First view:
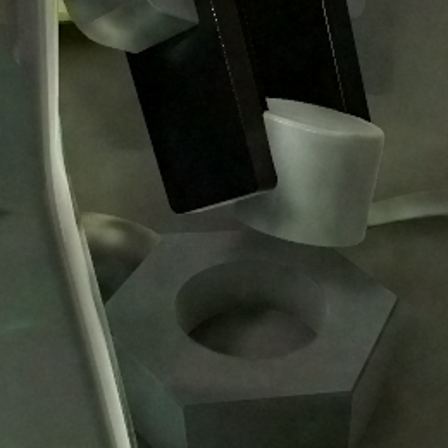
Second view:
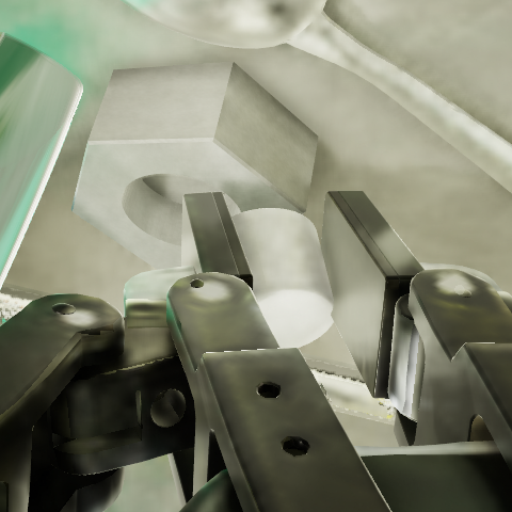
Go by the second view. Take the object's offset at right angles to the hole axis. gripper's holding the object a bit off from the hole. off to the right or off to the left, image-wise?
to the right

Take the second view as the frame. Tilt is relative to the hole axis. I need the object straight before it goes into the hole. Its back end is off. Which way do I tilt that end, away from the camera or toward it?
Away from the camera.

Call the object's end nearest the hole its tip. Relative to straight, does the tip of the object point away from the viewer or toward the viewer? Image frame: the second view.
away

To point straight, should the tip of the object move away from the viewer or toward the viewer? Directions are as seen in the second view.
toward

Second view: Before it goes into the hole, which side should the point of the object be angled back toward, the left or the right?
It should be angled back toward the right.

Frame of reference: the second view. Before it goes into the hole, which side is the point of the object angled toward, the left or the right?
It's angled toward the left.

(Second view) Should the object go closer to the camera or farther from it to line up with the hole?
Farther
